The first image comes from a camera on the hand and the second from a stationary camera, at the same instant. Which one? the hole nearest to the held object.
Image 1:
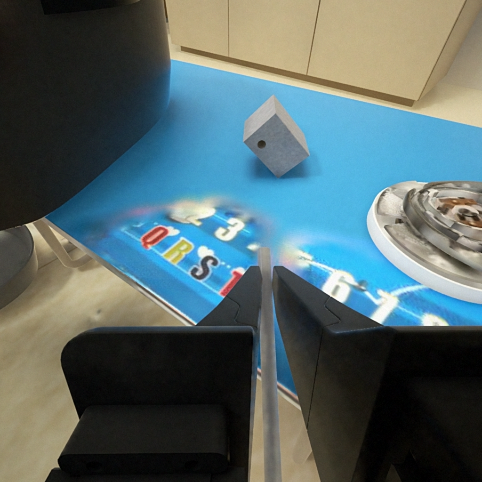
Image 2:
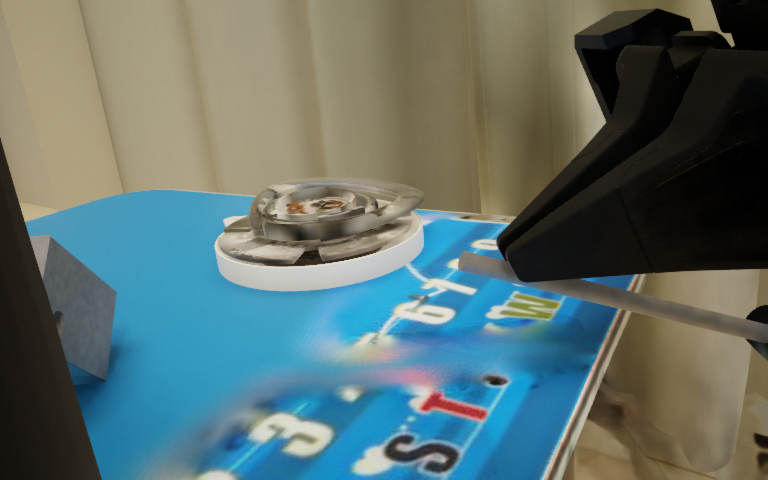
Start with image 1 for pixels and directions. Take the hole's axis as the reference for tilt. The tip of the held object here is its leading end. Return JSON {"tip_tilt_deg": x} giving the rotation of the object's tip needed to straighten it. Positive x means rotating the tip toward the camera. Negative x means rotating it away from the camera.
{"tip_tilt_deg": -21}
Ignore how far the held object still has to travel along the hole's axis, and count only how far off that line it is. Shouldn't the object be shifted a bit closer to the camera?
No
